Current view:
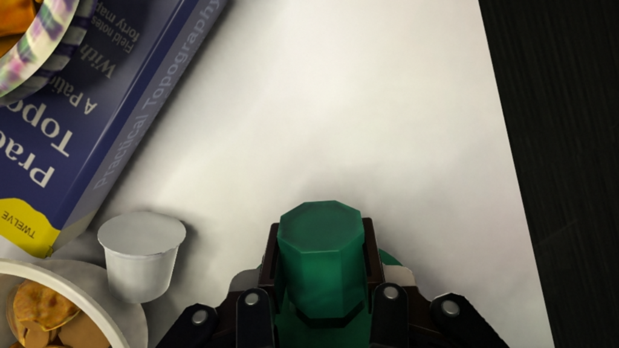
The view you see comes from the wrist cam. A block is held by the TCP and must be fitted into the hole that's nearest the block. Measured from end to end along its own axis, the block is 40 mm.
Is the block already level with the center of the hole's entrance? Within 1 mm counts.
No
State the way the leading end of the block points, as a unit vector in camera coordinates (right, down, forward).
[0.10, 0.89, 0.45]
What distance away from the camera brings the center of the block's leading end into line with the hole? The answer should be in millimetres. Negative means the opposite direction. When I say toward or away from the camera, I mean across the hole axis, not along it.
3.0
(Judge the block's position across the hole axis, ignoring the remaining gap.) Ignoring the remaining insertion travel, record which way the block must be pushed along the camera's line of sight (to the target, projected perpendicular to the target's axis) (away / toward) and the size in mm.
Away, 3.0 mm
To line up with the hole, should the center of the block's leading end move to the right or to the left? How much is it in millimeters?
Left, 0.4 mm
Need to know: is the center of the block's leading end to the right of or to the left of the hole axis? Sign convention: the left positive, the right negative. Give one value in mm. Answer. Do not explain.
-0.4
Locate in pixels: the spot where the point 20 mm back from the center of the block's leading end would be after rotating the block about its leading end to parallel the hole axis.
(322, 256)
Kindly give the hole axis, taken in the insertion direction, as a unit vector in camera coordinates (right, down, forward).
[0.10, 0.88, 0.46]
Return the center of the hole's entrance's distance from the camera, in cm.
17.9 cm
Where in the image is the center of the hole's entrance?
(326, 295)
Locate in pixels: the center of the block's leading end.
(326, 286)
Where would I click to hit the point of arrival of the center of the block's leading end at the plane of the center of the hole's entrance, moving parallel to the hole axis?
(327, 300)
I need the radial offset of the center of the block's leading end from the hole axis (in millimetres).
3.0 mm
